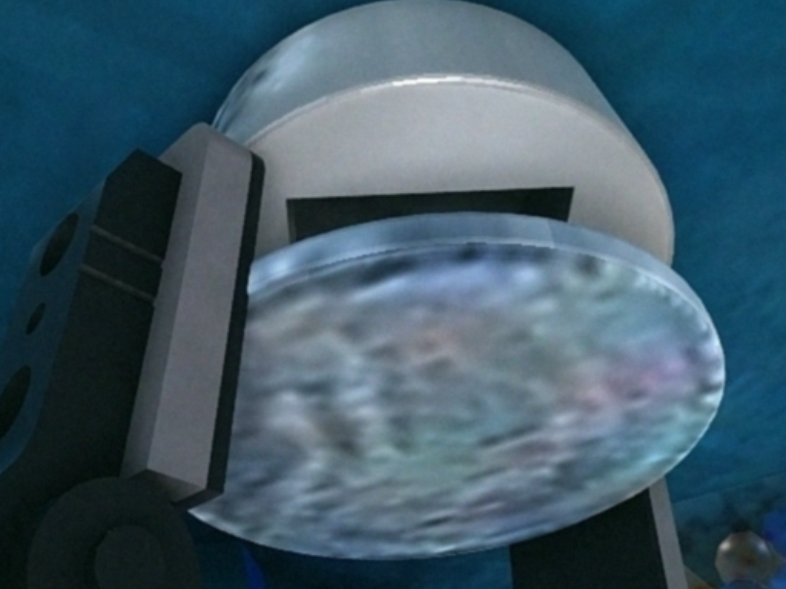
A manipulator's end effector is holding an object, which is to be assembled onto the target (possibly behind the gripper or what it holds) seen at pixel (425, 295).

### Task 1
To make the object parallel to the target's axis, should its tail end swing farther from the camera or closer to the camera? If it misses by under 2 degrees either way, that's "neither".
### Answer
Closer

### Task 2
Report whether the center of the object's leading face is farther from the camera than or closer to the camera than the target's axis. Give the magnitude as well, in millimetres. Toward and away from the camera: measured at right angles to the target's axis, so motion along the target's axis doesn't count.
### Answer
Farther, 5.5 mm

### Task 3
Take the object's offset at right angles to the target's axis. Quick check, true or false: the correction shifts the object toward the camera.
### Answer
True
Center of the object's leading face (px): (426, 406)
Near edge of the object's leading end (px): (393, 211)
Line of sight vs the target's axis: 45 degrees
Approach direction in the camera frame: [-0.07, -0.67, 0.74]
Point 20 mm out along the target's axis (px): (447, 430)
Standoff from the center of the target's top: 12.2 mm
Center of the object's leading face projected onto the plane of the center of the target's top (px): (415, 328)
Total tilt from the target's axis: 6 degrees
